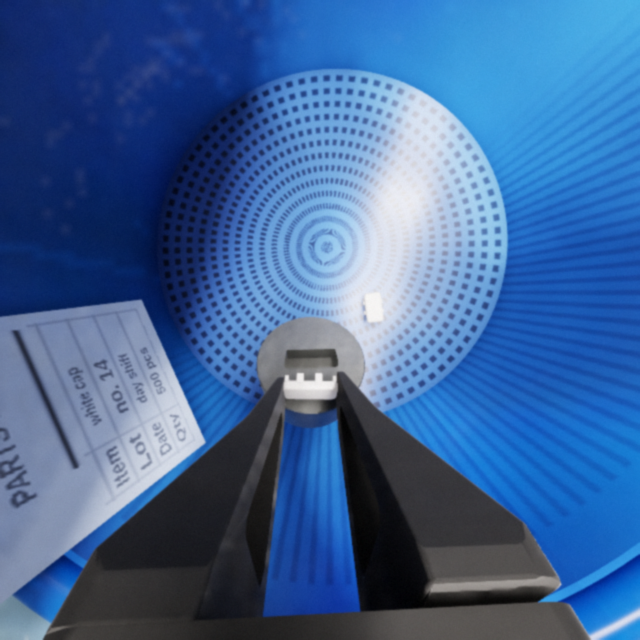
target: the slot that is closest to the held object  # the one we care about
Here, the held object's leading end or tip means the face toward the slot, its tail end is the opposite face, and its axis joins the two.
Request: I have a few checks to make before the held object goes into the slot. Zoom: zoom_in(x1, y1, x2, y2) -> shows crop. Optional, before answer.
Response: zoom_in(250, 330, 400, 480)
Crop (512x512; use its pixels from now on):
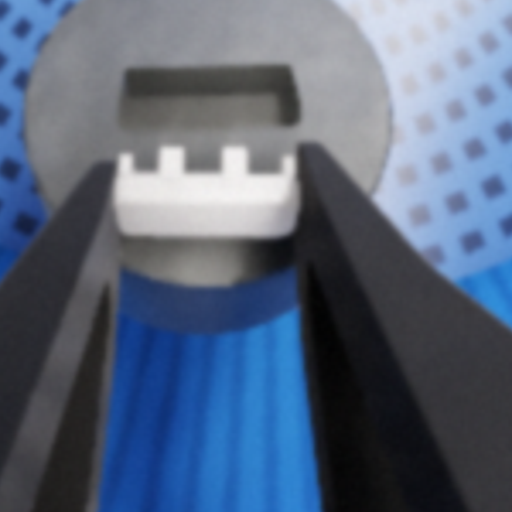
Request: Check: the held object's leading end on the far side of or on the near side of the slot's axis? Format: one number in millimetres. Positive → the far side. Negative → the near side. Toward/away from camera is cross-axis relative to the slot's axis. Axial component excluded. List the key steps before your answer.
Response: Leading end at (206, 216), slot at (209, 96)
Gap along the axis ≈ 1.1 mm
Pushed straight in, it lands at (206, 219)
Its miss has a component of 122.3 px to the near side
Scale that way ≈ 6.26 px/mm
Offset = 122.3 / 6.26 = 19.5 mm
Final answer: -19.5
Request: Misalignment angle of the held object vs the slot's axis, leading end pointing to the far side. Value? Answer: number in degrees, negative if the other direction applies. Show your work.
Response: If it were straight, the held object would be seen about 21° from end-on
It's seen about 20° from end-on
Its tail end leans 21 - 20 = 1° to the near side, so its leading end points to the far side
Final answer: 1
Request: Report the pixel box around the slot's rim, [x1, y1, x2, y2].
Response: [117, 64, 302, 131]
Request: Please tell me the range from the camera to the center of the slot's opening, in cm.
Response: 13.2 cm
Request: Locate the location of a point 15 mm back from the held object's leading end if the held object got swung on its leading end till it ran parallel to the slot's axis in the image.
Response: (208, 170)
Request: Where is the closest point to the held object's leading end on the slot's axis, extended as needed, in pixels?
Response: (209, 93)
